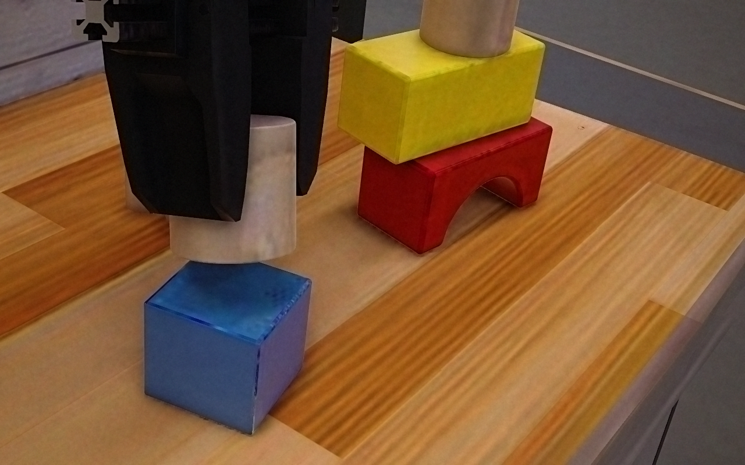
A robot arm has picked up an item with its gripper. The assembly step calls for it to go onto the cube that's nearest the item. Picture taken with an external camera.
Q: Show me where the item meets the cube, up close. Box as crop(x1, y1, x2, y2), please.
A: crop(70, 120, 380, 430)
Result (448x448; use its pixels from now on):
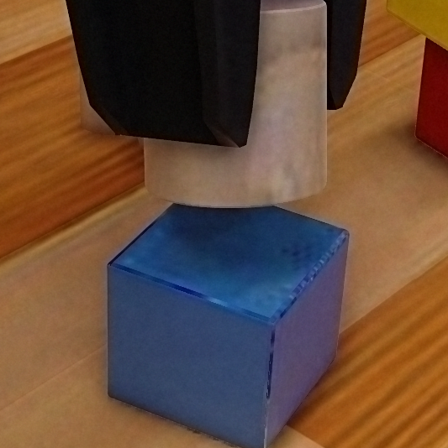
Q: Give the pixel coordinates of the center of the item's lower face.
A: (236, 187)
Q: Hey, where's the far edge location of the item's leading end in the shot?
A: (239, 167)
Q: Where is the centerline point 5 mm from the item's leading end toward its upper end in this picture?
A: (236, 157)
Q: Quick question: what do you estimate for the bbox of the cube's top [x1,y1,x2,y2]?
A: [102, 177, 353, 323]
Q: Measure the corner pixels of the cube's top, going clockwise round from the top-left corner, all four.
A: (102, 263), (195, 177), (353, 229), (273, 323)
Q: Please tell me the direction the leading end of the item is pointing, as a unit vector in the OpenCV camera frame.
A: [-0.02, 0.98, 0.22]
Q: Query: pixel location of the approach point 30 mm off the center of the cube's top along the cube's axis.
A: (238, 87)
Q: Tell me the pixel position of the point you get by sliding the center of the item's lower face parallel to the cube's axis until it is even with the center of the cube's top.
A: (234, 238)
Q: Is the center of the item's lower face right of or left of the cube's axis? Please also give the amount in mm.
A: 0.3 mm right
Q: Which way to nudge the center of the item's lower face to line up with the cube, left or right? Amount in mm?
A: 0.3 mm left
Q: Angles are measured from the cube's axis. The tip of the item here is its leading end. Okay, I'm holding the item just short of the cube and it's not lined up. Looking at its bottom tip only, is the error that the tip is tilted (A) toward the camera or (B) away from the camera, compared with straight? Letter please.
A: A
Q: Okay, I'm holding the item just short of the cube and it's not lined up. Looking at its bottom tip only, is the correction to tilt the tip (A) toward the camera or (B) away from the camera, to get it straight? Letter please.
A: B
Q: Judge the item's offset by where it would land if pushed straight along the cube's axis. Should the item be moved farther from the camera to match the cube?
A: No
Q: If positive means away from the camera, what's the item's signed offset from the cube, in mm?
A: +2.0 mm
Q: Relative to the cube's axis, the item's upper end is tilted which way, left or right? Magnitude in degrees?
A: 3 degrees left
